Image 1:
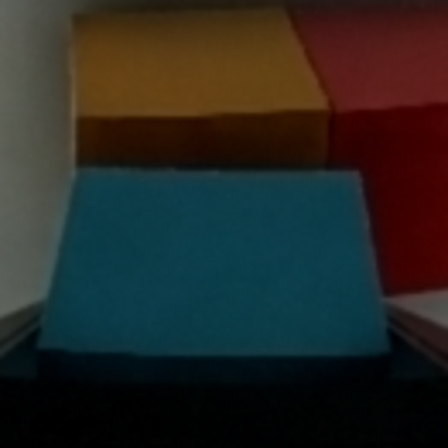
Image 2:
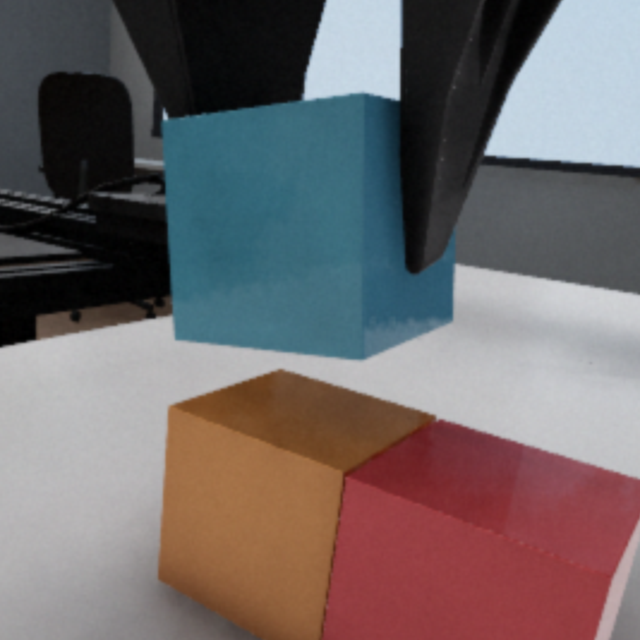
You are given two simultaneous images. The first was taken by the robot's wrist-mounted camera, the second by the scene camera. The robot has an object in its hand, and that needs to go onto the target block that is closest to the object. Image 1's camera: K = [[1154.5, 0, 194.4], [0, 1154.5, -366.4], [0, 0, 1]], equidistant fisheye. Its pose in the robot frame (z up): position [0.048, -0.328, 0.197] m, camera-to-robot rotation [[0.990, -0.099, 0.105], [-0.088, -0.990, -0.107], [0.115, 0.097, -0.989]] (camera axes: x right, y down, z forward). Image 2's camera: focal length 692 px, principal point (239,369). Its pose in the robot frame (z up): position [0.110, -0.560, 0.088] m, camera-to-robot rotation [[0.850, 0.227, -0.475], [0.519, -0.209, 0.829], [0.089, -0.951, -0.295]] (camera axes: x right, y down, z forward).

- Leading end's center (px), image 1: (215,277)
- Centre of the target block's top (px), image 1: (201,218)
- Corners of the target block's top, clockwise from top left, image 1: (72,116), (332,106), (316,303), (78,316)
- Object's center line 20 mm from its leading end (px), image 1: (213,365)
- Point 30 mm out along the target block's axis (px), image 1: (227,334)
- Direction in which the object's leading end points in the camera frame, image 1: [0.03, -0.12, 0.99]
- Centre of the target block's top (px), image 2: (306,410)
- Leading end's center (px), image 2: (317,331)
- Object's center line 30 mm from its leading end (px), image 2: (315,172)
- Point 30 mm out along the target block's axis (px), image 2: (325,263)
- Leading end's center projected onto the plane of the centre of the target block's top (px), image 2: (307,410)
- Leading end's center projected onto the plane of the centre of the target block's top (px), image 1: (202,217)

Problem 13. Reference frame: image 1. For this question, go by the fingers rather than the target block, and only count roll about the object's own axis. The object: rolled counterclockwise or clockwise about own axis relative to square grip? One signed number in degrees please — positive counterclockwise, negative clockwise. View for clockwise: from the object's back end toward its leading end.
-0.1

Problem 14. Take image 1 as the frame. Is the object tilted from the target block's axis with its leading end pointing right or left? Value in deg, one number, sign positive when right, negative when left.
8.2

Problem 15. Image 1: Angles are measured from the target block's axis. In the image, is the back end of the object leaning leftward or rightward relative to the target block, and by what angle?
Leftward, 8.2°
